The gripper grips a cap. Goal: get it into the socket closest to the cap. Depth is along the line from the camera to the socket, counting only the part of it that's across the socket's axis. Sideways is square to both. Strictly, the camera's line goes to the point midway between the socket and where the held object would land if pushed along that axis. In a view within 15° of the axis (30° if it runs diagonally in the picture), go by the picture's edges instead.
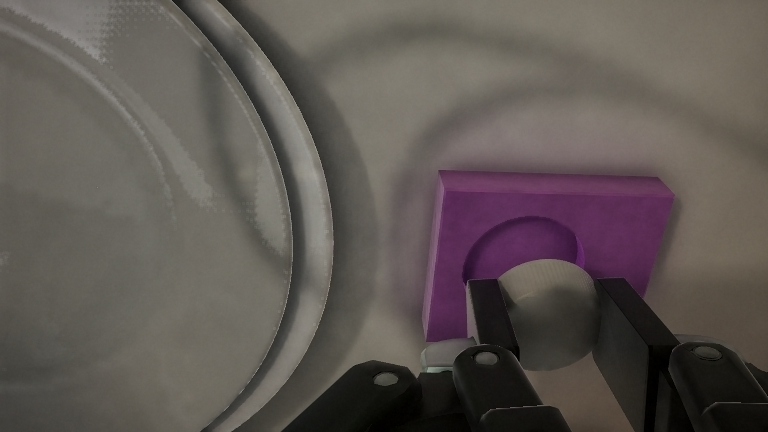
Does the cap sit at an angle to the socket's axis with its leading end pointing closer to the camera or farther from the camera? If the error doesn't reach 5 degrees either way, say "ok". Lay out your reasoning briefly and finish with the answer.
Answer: Leading end at [539, 305]
10 mm back along its center line: [549, 332]
If it were straight, that would be at [550, 330]
The difference has a component of 1.5 px farther from the camera
At about 3.23 px/mm, that's 1.5 / 3.23 = 0.5 mm
Its tail end leans asin(0.5 / 10) = 3° that way, so its leading end points closer to the camera
=> ok
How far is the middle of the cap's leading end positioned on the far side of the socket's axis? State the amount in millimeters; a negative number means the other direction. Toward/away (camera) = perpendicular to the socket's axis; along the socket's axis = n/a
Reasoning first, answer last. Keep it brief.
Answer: Leading end at [539, 305], socket at [523, 270]
Gap along the axis ≈ 18.6 mm
Pushed straight in, it lands at [521, 264]
Its miss has a component of 5.9 px closer to the camera
Scale that way ≈ 2.97 px/mm
Offset = 5.9 / 2.97 = 2.0 mm
=> -2.0
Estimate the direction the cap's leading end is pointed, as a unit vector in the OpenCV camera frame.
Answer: [-0.04, -0.53, 0.84]
